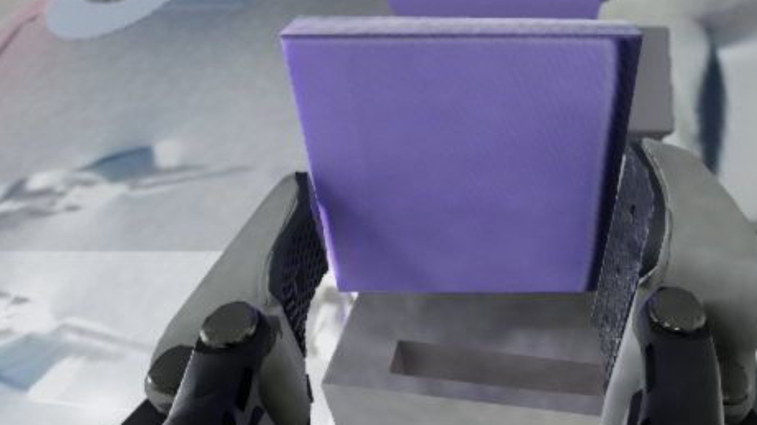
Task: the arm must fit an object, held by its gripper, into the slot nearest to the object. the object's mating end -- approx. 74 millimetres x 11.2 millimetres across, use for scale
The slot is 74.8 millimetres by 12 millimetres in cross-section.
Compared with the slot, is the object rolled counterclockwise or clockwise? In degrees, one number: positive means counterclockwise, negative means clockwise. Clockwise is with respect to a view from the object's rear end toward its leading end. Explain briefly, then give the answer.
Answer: Across its leading end, its midline runs from (342, 279) to (597, 280)
Matched to the slot, that would run from (346, 267) to (598, 293)
So it's rolled about 7° counterclockwise
Answer: +7

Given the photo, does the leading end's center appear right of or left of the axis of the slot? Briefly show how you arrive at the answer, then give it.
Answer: Leading end at (470, 280), slot at (508, 369)
Gap along the axis ≈ 34.1 mm
Pushed straight in, it lands at (472, 348)
Its miss has a component of 35.2 px left
Scale that way ≈ 3.1 px/mm
Offset = 35.2 / 3.1 = 11.4 mm
Answer: left

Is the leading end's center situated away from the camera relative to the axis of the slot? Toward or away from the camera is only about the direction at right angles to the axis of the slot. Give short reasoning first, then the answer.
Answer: Leading end at (470, 280), slot at (508, 369)
Gap along the axis ≈ 34.1 mm
Pushed straight in, it lands at (472, 348)
Its miss has a component of 20.8 px away from the camera
Scale that way ≈ 2.84 px/mm
Offset = 20.8 / 2.84 = 7.3 mm
Answer: yes

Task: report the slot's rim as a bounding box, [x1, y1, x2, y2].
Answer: [392, 340, 628, 398]

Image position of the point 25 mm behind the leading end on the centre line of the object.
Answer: (468, 217)

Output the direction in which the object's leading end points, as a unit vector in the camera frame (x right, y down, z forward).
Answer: [-0.01, 0.81, 0.58]

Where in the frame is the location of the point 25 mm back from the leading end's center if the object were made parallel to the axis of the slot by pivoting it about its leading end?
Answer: (467, 217)

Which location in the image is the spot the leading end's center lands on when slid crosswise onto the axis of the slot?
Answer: (510, 300)

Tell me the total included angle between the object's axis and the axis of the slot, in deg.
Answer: 1
